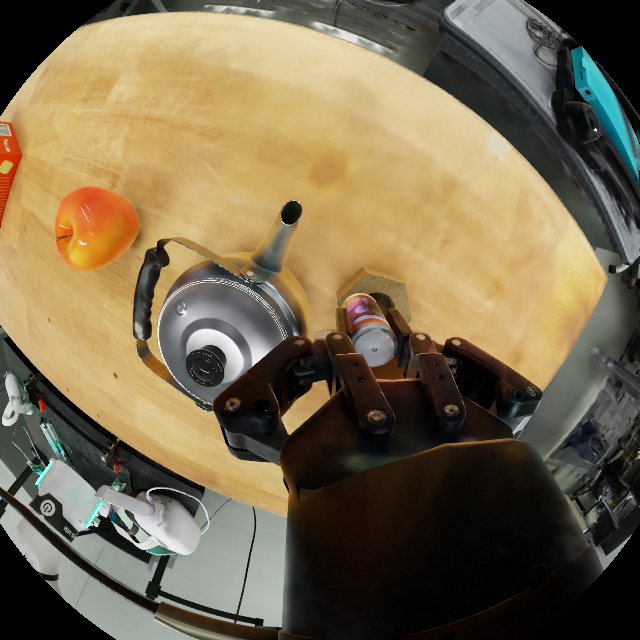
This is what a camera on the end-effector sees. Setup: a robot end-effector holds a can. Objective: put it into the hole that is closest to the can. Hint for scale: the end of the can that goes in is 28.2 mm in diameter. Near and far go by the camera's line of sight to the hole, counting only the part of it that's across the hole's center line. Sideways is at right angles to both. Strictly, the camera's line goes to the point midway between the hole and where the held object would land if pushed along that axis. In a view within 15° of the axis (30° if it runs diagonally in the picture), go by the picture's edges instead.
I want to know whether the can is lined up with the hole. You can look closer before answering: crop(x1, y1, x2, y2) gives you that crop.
crop(310, 260, 440, 390)
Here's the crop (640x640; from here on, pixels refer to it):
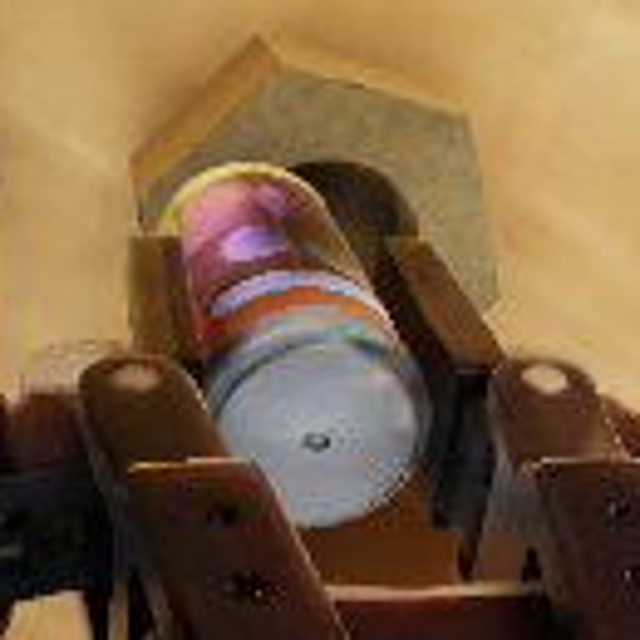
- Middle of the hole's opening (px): (325, 253)
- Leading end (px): (244, 243)
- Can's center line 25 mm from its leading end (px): (266, 319)
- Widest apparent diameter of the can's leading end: 179 px
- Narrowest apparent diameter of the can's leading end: 163 px
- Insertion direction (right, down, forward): [0.03, -0.35, 0.93]
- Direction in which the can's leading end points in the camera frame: [0.02, -0.44, 0.90]
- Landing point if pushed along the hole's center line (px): (242, 239)
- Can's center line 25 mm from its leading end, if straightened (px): (265, 303)
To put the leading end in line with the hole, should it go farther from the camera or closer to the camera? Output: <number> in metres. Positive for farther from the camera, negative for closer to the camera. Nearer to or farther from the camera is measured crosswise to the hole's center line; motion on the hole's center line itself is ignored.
0.008
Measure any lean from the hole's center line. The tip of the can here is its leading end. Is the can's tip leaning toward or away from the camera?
It's leaning toward the camera.
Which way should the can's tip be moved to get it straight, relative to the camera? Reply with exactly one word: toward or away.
away
